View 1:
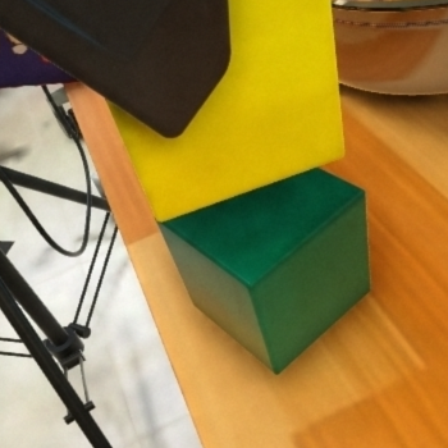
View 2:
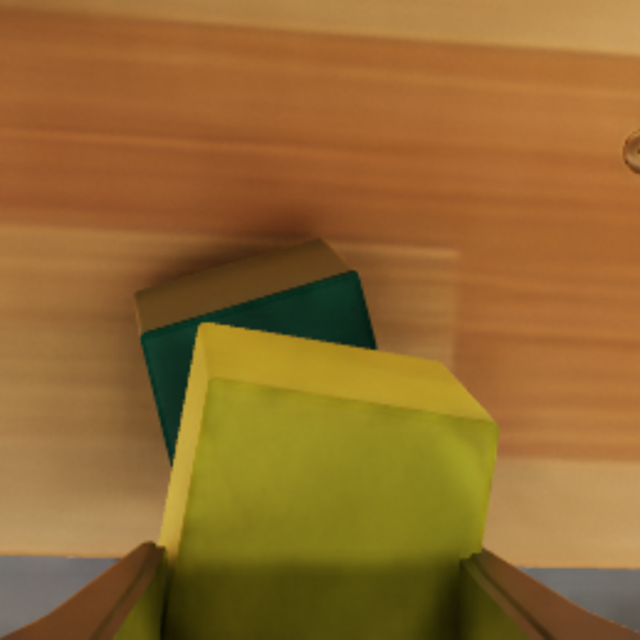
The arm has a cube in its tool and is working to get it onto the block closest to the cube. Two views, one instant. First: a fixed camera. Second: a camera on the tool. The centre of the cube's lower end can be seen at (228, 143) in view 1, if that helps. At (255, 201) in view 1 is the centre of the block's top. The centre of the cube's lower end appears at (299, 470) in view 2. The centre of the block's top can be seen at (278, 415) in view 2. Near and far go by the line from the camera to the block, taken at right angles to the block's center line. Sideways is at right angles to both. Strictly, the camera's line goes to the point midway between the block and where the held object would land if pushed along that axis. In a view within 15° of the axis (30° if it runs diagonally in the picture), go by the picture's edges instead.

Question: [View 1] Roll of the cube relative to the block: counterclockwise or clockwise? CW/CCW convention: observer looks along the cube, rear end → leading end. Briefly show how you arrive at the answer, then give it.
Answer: Across its leading end, its midline runs from (144, 173) to (311, 114)
Matched to the block, that would run from (157, 190) to (292, 101)
So it's rolled about 24° clockwise
So: Clockwise
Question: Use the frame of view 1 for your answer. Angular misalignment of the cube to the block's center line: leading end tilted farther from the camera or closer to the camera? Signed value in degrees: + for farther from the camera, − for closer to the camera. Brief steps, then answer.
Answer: If it were straight, the cube would be seen about 56° from end-on
It's seen about 59° from end-on
Its rear end leans 59 - 56 = 3° farther from the camera, so its leading end points closer to the camera
So: -3
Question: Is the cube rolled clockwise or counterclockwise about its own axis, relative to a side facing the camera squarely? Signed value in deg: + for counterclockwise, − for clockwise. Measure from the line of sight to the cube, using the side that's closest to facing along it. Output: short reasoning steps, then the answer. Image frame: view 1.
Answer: Across its leading end, its midline runs from (144, 173) to (311, 114)
Square to the camera, that would run from (143, 168) to (314, 119)
So it's rolled about 7° counterclockwise
So: 7
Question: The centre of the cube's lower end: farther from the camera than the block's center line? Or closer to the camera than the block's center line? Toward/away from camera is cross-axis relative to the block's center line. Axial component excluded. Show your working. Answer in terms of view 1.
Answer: View 1: leading end at (228, 143), block at (255, 201)
View 2: leading end at (299, 470), block at (278, 415)
Let g be the gap along the axis, d the offset away from view 1's camera, and s the offset to the right in view 1
s ≈ -1.9 mm
In view 1 it looks 10.4 mm out along the axis: 0.77 g + 0.64 d + 0.01 s = 10.4
In view 2 it looks 6.4 mm out along the axis: 0.29 g - 0.65 d - 0.71 s = 6.4
Solving: g = 14.6 mm, d = -1.3 mm
So: Closer
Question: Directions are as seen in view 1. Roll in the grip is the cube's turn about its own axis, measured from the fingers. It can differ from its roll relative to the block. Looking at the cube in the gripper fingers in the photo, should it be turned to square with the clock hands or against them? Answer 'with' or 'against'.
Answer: against
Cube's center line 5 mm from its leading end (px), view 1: (220, 117)
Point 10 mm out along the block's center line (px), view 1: (243, 158)
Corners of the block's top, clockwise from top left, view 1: (151, 213), (261, 136), (368, 188), (247, 287)
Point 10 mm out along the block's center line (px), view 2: (288, 438)
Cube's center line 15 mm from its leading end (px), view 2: (314, 512)
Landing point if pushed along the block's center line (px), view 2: (283, 433)
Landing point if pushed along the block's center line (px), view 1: (246, 209)
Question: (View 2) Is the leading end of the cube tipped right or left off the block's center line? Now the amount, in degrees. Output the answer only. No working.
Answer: 2° right
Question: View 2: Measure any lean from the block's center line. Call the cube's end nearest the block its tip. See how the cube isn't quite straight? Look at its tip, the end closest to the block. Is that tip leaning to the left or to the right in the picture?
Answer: Right
